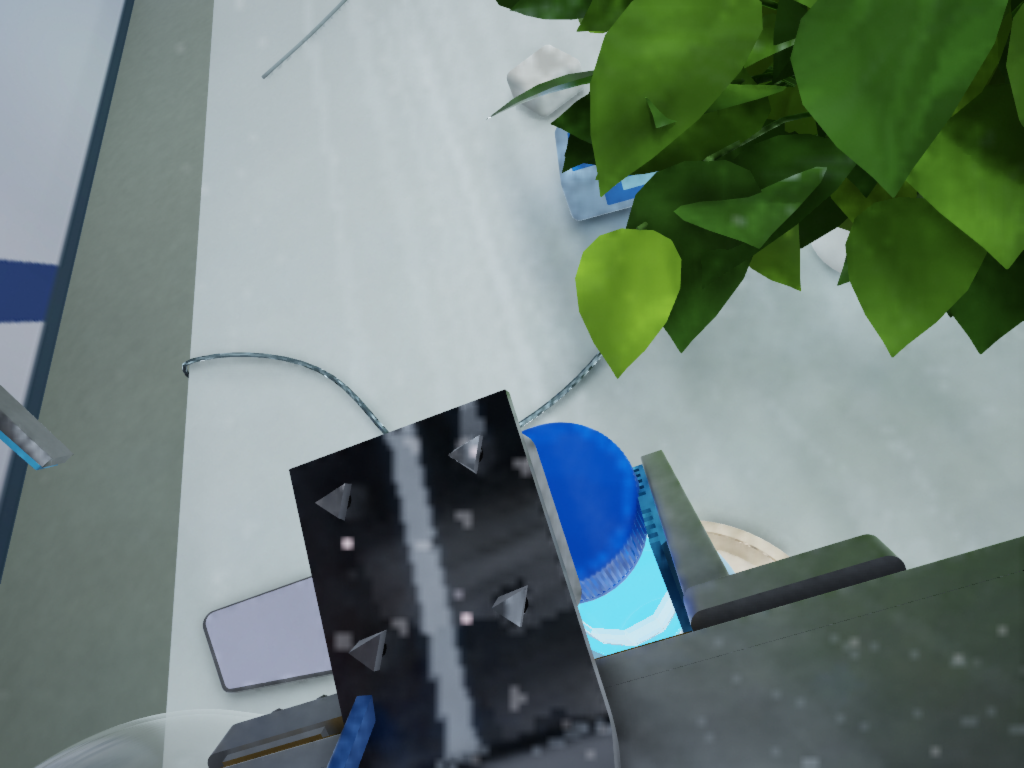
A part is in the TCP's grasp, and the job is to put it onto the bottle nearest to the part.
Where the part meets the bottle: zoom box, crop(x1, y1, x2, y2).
crop(470, 420, 730, 680)
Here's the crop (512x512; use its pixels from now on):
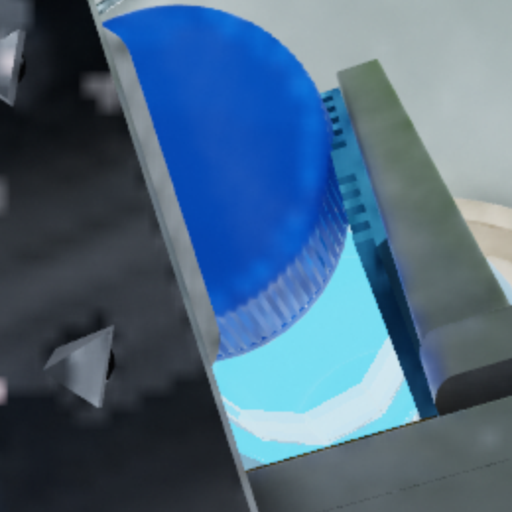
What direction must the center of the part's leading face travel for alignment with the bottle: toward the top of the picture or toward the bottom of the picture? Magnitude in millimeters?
down, 6.2 mm
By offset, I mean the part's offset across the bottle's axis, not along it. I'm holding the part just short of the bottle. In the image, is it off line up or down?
up
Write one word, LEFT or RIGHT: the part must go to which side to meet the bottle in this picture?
RIGHT
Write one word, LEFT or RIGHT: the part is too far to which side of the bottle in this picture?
LEFT
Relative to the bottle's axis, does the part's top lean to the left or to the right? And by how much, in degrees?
right, 1°
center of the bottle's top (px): (276, 291)
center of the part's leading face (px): (195, 207)
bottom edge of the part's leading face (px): (203, 365)
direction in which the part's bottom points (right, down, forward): [0.30, 0.50, 0.81]
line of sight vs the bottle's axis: 18°
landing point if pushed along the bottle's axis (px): (230, 252)
